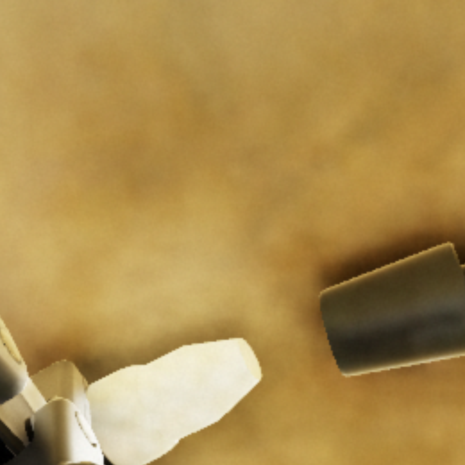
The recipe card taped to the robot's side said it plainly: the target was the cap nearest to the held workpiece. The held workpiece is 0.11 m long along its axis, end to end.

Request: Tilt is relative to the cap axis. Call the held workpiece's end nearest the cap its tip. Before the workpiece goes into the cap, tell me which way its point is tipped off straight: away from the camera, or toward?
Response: Toward
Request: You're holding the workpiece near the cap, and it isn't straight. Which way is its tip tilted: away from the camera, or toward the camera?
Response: toward
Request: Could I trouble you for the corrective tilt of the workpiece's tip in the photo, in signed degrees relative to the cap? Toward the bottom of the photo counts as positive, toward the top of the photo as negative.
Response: +10.0°
